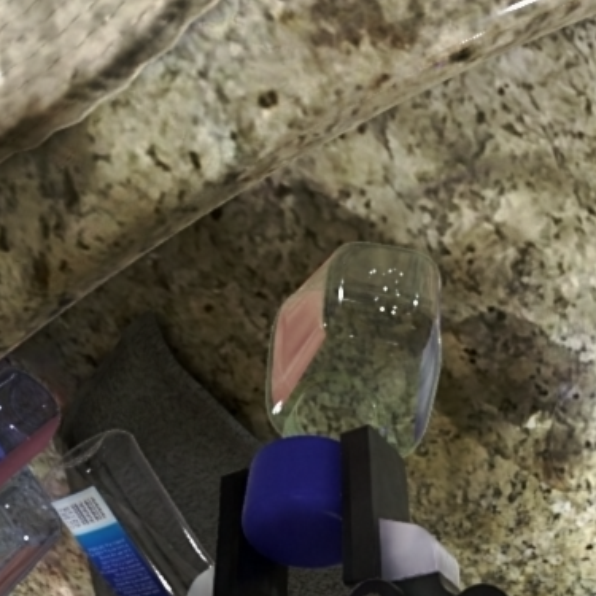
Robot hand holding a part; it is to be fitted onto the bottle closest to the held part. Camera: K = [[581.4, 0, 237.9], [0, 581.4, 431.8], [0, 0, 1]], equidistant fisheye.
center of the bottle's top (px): (325, 441)
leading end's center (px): (312, 475)
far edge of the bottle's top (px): (311, 476)
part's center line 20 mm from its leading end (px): (304, 543)
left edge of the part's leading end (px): (251, 462)
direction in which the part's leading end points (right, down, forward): [0.17, -0.73, 0.66]
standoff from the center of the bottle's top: 21.6 mm
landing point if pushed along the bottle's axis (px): (328, 436)
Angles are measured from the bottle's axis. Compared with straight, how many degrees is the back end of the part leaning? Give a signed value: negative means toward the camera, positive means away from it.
+17°
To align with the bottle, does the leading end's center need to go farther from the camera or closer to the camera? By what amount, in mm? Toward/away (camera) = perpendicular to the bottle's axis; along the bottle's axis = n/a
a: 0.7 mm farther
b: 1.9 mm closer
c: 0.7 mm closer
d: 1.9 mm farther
d
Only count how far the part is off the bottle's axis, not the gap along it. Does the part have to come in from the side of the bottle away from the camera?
No
